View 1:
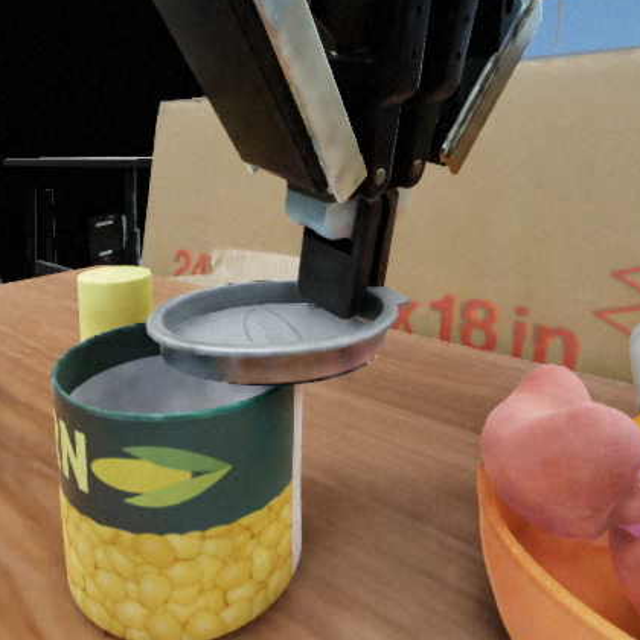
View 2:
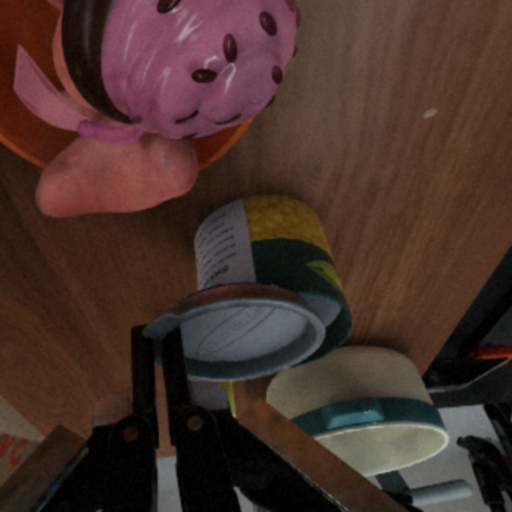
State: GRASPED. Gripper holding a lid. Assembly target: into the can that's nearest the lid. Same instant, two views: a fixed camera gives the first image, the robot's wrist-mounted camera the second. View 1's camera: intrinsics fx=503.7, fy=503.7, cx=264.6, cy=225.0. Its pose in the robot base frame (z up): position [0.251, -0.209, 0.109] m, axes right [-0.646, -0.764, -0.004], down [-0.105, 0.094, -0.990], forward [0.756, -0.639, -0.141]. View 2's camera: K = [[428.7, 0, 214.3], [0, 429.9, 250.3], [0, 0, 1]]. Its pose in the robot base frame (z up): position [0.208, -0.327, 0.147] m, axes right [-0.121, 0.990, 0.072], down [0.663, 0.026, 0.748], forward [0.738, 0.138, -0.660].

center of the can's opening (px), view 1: [182, 355]
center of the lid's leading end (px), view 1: [272, 339]
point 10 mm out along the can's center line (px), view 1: [181, 319]
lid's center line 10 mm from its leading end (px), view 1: [271, 303]
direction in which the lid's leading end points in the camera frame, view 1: [0.03, 0.99, 0.13]
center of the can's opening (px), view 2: [276, 336]
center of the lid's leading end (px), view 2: [234, 325]
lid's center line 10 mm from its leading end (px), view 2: [237, 349]
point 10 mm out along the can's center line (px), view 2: [280, 357]
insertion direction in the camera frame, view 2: [-0.07, -0.75, 0.66]
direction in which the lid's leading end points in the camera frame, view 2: [-0.08, -0.76, 0.64]
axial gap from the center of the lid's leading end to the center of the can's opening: 0.0031 m
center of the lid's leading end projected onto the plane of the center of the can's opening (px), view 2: [233, 318]
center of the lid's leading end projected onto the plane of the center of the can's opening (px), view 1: [272, 350]

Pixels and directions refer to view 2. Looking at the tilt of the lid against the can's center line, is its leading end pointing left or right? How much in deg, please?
0°

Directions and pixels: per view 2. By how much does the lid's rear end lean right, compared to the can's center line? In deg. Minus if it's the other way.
0

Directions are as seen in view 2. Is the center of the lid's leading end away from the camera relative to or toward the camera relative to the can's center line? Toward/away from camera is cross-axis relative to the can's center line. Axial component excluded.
toward

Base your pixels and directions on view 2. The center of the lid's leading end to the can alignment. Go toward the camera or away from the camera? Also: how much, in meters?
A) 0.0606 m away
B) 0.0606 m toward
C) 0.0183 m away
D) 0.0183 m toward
C

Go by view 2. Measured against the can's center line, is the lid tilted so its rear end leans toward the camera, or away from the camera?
away

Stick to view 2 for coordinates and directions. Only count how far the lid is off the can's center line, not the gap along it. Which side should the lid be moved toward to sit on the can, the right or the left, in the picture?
right

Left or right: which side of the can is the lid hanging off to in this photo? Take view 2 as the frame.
left

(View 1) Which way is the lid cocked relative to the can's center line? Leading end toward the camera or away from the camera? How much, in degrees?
toward, 1°
